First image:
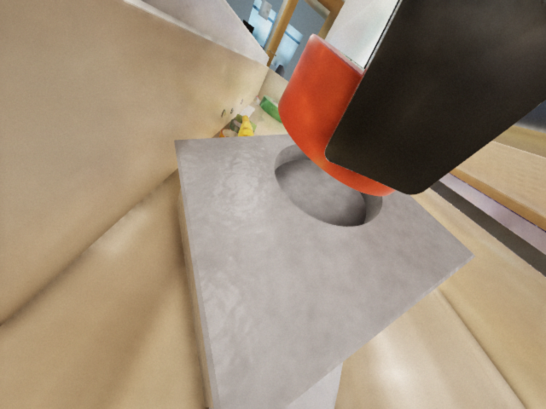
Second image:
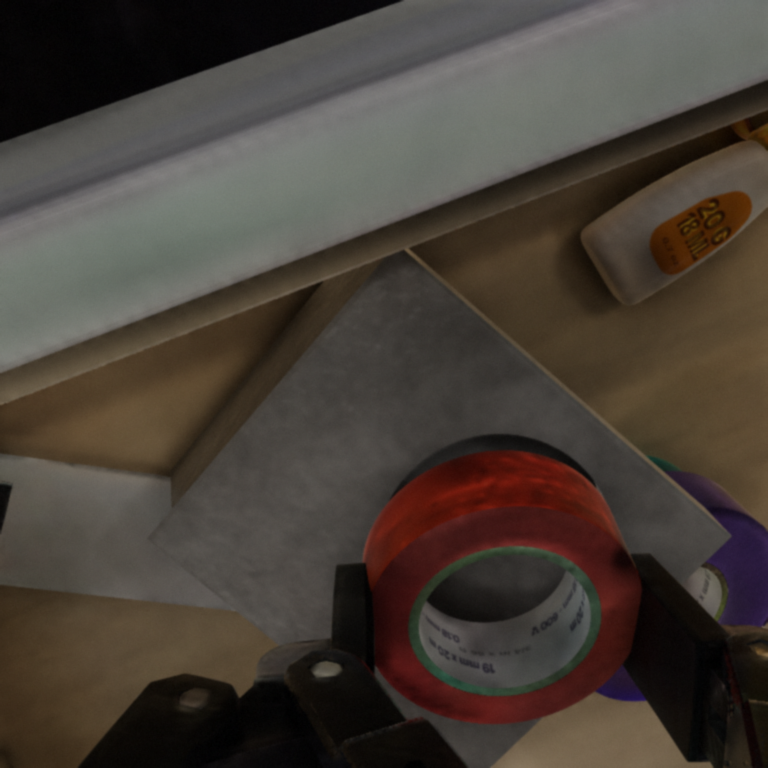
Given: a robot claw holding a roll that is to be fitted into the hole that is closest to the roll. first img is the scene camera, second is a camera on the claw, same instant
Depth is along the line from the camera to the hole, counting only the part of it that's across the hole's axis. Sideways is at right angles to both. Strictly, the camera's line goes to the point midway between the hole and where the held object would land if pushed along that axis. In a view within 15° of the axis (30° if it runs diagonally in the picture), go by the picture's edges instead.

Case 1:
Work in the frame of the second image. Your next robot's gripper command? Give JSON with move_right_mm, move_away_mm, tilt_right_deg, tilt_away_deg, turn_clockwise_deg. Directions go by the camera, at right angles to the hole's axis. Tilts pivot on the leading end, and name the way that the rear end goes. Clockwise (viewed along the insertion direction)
{"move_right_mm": 1.7, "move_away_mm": 4.7, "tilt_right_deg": -4, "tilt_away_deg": -13, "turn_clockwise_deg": 0}
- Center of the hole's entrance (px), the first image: (328, 176)
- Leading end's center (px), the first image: (338, 141)
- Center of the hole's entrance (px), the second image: (495, 545)
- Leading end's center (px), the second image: (490, 560)
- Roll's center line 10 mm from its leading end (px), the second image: (498, 591)
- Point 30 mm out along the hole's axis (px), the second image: (506, 606)
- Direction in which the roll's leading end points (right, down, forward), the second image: [-0.04, -0.40, 0.91]
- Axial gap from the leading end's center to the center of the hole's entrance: 18 mm
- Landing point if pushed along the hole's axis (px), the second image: (484, 527)
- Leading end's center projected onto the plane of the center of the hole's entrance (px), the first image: (318, 175)
